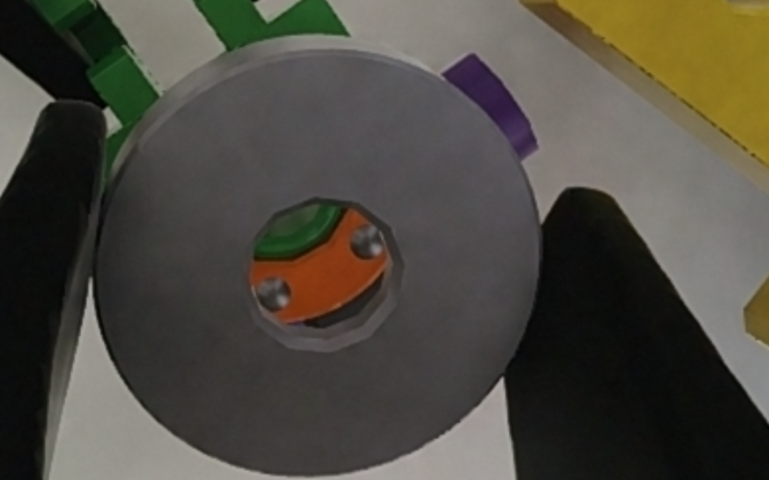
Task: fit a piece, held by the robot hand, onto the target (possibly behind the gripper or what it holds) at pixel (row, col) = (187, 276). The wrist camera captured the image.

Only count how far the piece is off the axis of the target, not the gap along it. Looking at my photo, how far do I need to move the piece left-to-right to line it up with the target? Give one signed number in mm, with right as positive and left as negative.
-1.3 mm
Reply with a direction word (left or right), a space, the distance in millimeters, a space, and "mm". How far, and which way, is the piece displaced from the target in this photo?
right 1.3 mm
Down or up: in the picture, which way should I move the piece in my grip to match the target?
up
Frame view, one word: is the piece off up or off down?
down
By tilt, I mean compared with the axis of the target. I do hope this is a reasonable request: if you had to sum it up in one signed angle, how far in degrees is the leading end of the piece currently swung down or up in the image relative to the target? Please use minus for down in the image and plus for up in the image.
+8°
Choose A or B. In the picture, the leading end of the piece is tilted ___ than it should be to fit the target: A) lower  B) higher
B
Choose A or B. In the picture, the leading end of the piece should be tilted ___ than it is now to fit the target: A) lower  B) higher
A
